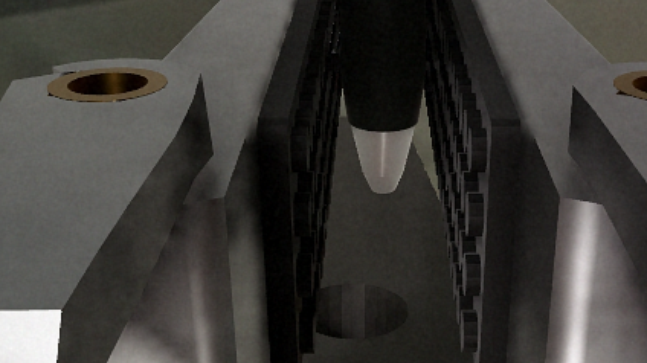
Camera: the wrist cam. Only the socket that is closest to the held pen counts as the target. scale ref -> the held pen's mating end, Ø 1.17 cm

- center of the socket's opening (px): (352, 309)
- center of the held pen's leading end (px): (383, 189)
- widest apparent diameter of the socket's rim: 113 px
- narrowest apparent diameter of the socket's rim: 55 px
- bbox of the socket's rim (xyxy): [296, 283, 409, 339]
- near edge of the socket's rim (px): (351, 339)
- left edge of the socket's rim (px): (296, 309)
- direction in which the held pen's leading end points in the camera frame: [-0.01, 0.90, 0.43]
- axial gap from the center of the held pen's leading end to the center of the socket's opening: 18.0 mm
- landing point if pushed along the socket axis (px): (380, 301)
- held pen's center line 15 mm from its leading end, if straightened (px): (385, 86)
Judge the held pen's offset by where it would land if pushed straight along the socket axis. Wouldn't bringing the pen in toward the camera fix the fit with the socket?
Yes
